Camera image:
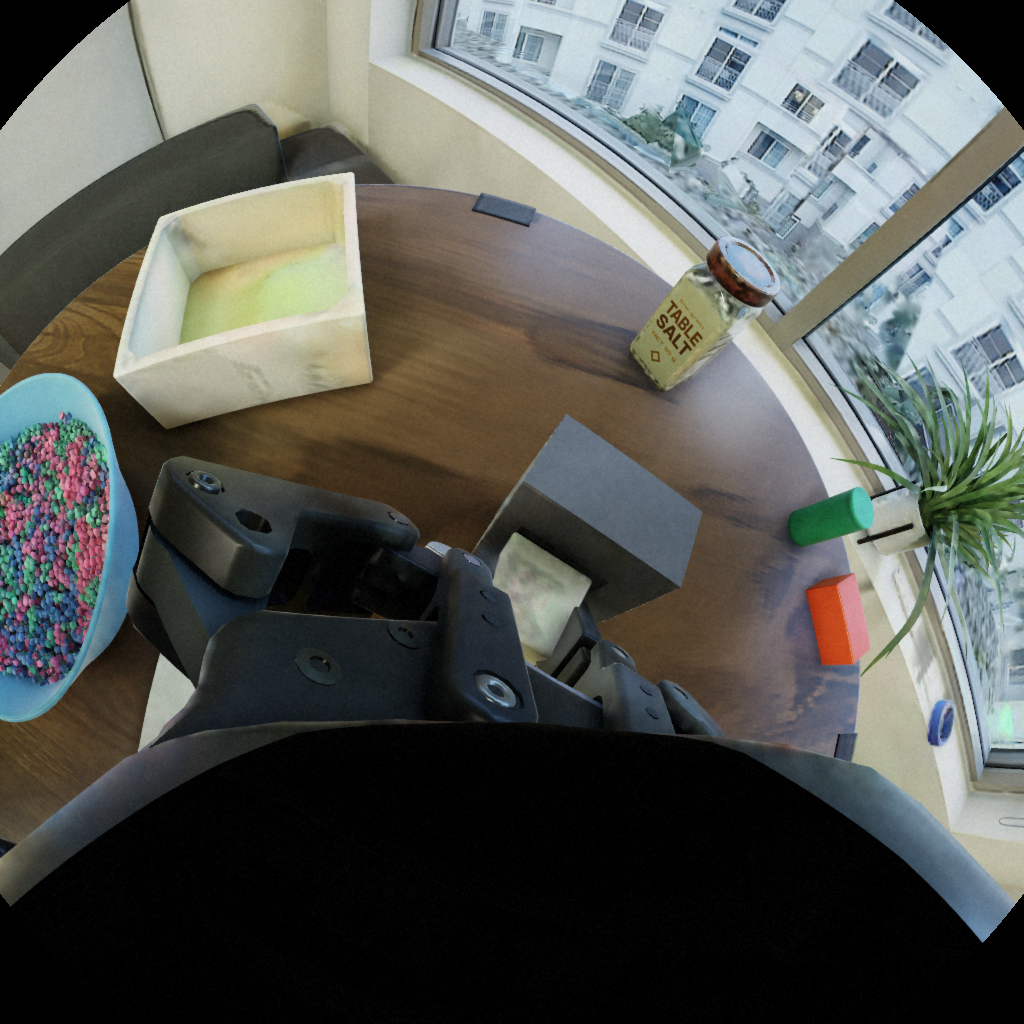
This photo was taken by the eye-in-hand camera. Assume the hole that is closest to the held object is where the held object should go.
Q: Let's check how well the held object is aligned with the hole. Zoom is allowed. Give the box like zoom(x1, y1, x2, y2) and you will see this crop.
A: zoom(450, 410, 680, 640)
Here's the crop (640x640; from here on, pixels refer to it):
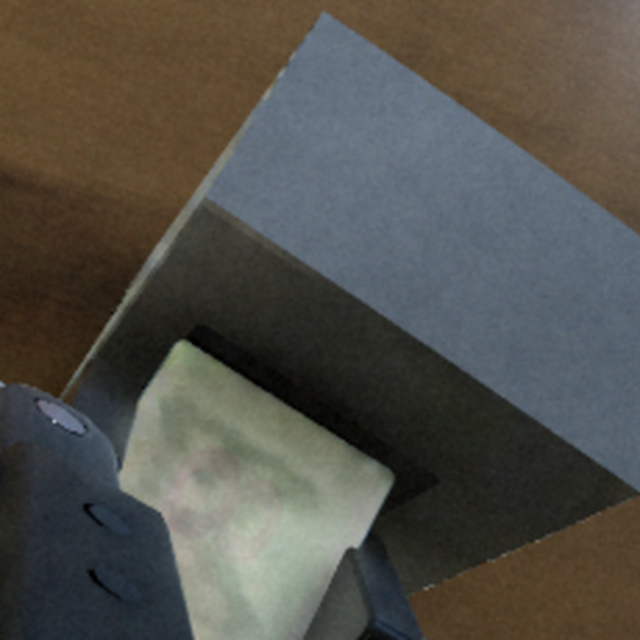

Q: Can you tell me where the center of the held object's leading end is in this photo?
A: (253, 445)

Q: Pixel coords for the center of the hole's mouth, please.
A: (266, 448)

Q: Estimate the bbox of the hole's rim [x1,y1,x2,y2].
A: [114, 320, 443, 549]

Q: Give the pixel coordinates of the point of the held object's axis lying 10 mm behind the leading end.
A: (215, 510)

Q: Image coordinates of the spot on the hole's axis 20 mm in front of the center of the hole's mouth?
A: (198, 576)

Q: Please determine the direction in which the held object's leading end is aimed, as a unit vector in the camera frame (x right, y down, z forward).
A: [0.49, -0.72, 0.49]

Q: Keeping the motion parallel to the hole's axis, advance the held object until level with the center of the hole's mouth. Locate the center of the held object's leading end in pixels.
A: (263, 426)

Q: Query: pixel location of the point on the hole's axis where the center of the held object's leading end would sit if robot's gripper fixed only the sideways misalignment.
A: (256, 467)

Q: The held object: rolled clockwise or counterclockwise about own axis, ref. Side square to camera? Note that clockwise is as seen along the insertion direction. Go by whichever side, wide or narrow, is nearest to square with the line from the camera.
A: clockwise

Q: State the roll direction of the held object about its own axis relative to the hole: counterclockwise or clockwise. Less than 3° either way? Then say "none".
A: counterclockwise

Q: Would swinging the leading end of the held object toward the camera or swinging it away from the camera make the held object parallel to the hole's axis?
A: away

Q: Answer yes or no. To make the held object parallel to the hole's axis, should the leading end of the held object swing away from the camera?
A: yes

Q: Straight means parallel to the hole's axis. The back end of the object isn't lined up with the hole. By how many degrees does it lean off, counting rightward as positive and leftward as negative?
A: -2°

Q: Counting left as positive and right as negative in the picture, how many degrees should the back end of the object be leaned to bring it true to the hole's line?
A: -2°

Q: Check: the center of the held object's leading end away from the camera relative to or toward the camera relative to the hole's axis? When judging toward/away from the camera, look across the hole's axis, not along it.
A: toward
